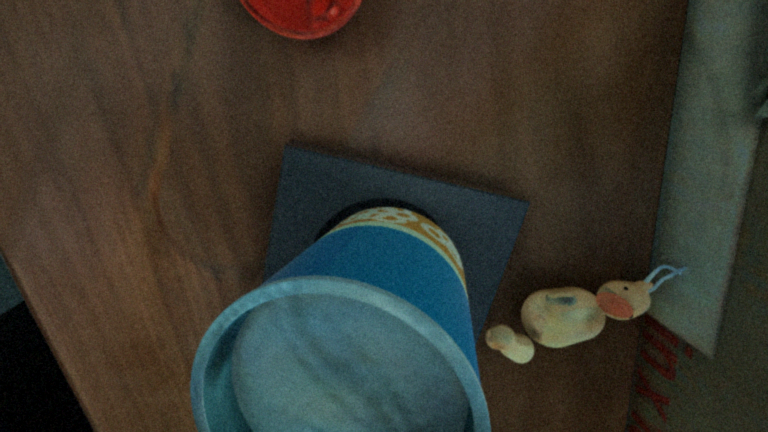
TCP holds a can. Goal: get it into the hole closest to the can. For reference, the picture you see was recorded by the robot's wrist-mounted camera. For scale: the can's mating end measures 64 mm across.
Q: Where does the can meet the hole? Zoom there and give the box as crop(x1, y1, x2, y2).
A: crop(270, 102, 600, 432)
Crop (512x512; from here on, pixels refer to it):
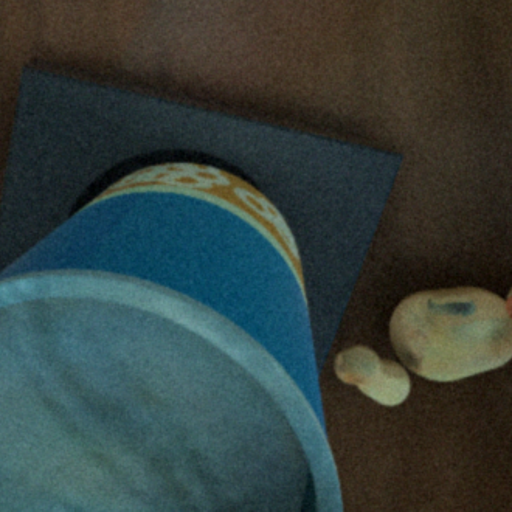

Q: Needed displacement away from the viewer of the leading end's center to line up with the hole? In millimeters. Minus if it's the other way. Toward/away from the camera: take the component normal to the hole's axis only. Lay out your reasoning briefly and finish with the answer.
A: Leading end at (183, 275), hole at (172, 255)
Gap along the axis ≈ 9.8 mm
Pushed straight in, it lands at (179, 259)
Its miss has a component of 5.4 px away from the viewer
Scale that way ≈ 3.05 px/mm
Offset = 5.4 / 3.05 = 1.8 mm
Final answer: -1.8

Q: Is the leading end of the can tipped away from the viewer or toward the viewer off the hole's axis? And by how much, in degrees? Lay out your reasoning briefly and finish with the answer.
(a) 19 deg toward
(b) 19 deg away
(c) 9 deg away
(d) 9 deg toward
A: Leading end at (183, 275)
50 mm back along its center line: (141, 380)
If it were straight, that would be at (213, 405)
The difference has a component of 32.2 px toward the viewer
At about 4.37 px/mm, that's 32.2 / 4.37 = 7.4 mm
Its back end leans asin(7.4 / 50) = 9° that way, so its leading end points away from the viewer
Final answer: c

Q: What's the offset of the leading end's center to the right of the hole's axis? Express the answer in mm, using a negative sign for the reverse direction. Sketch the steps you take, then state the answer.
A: Leading end at (183, 275), hole at (172, 255)
Gap along the axis ≈ 9.8 mm
Pushed straight in, it lands at (179, 259)
Its miss has a component of 6.8 px to the right
Scale that way ≈ 3.4 px/mm
Offset = 6.8 / 3.4 = 2.0 mm
Final answer: 2.0

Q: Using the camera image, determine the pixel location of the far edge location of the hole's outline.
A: (192, 346)

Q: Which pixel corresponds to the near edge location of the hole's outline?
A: (149, 151)

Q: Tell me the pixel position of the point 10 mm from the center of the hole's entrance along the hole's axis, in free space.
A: (175, 272)

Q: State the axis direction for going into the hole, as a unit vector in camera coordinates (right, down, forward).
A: [-0.10, -0.31, 0.95]

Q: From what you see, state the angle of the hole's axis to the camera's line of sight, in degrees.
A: 27 deg

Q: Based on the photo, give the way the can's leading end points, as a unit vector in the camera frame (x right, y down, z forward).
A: [0.17, -0.21, 0.96]

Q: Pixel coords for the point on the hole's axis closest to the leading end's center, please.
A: (175, 271)
